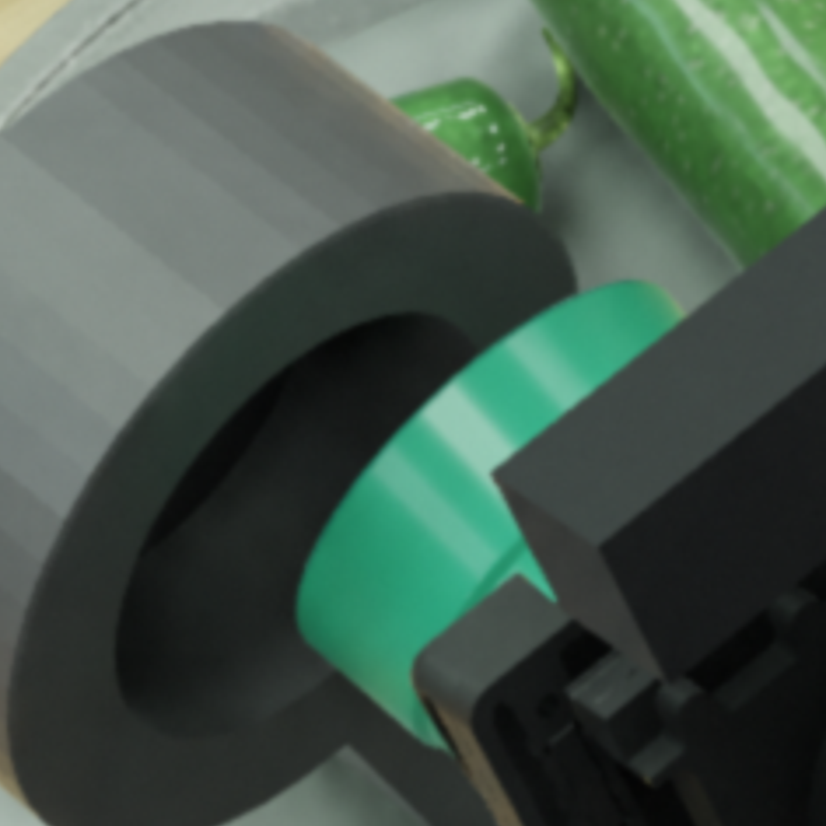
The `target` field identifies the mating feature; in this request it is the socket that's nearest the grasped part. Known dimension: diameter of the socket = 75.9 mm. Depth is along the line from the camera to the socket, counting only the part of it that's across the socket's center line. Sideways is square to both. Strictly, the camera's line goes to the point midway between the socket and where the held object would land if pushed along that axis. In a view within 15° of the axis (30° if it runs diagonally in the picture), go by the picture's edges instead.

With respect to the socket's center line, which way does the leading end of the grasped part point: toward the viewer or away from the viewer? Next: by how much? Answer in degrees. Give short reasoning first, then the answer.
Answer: If it were straight, the grasped part would be seen about 61° from end-on
It's seen about 70° from end-on
Its back end leans 70 - 61 = 9° away from the viewer, so its leading end points toward the viewer
So: toward, 9 deg
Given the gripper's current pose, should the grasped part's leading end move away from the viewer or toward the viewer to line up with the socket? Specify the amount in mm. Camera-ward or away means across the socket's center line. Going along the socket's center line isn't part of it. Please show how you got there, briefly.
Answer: Leading end at (484, 464), socket at (303, 528)
Gap along the axis ≈ 13.4 mm
Pushed straight in, it lands at (422, 416)
Its miss has a component of 24.2 px away from the viewer
Scale that way ≈ 3.28 px/mm
Offset = 24.2 / 3.28 = 7.4 mm
So: toward, 7.4 mm
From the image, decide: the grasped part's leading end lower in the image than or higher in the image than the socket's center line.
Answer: higher
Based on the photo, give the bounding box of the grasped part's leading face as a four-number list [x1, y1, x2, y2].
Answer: [293, 277, 672, 647]
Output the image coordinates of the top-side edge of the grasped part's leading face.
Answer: (662, 286)
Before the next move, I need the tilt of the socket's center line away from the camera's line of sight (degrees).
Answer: 61 deg
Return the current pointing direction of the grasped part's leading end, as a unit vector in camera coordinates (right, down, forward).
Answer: [-0.65, -0.67, 0.36]
